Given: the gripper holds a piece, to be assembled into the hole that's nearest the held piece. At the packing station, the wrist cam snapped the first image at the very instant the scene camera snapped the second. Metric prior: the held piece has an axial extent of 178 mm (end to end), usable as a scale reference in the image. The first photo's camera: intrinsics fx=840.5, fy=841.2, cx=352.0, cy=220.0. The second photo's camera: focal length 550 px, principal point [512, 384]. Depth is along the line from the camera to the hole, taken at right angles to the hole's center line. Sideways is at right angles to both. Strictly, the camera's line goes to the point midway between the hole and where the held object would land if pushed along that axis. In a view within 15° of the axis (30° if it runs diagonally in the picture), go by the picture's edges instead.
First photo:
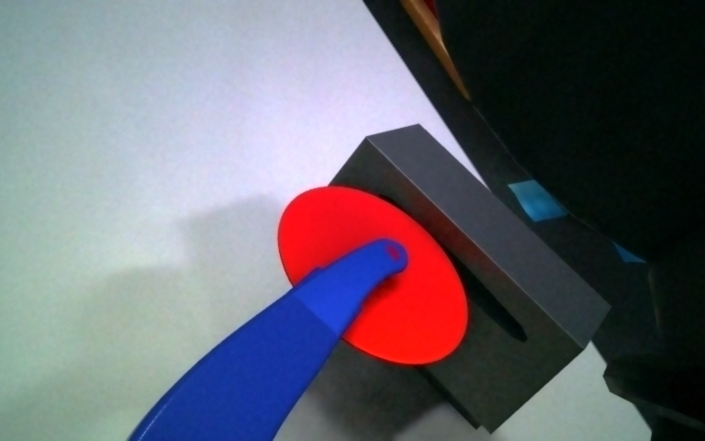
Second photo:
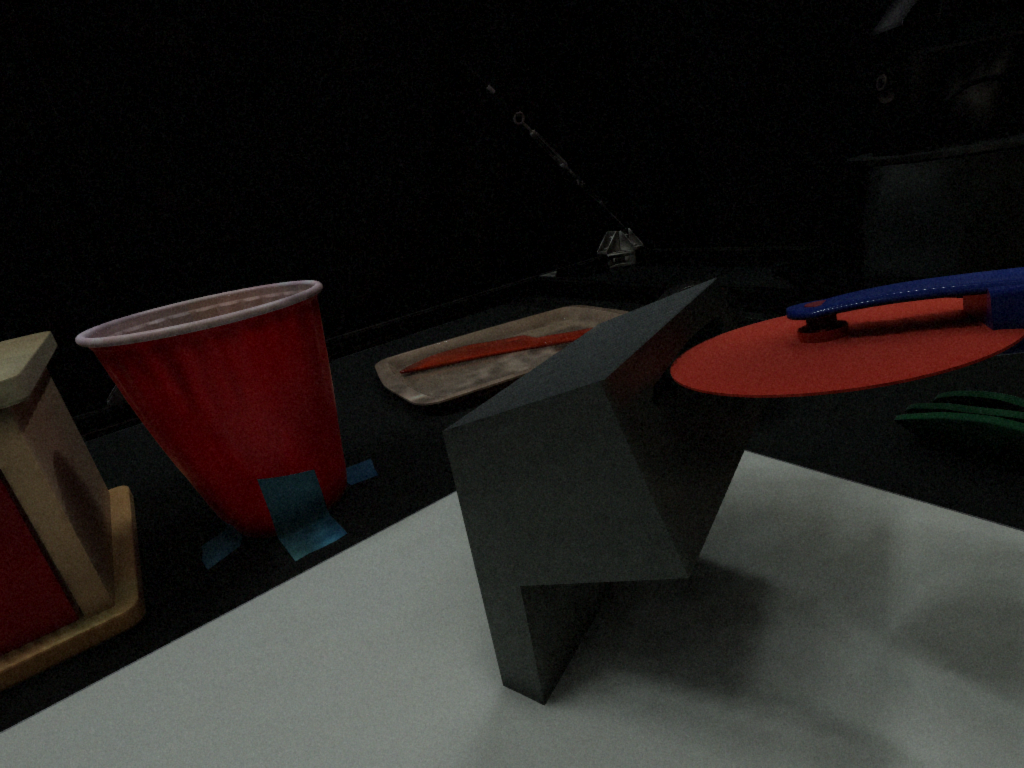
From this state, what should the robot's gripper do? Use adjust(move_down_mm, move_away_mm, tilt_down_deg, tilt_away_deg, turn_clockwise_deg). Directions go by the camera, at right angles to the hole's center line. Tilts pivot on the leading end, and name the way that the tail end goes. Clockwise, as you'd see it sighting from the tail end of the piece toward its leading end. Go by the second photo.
adjust(-1.7, 18.8, -8, -16, 0)
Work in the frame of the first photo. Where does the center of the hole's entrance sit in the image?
[450, 266]
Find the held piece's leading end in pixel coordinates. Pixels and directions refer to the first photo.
[411, 218]
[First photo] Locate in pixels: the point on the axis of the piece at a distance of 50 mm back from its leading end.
[349, 309]
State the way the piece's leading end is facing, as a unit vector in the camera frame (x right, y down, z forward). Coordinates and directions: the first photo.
[0.38, -0.47, 0.80]
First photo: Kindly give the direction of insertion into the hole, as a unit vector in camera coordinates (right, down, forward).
[0.45, -0.19, 0.87]
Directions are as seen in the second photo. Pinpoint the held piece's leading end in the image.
[670, 368]
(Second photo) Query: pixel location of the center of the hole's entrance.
[693, 354]
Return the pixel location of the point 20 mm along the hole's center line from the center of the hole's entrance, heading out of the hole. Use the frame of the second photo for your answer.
[775, 328]
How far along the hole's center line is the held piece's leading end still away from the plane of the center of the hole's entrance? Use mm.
1 mm
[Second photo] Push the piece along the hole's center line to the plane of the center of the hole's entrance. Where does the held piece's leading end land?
[666, 369]
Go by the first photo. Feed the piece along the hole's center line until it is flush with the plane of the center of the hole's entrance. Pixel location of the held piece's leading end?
[412, 217]
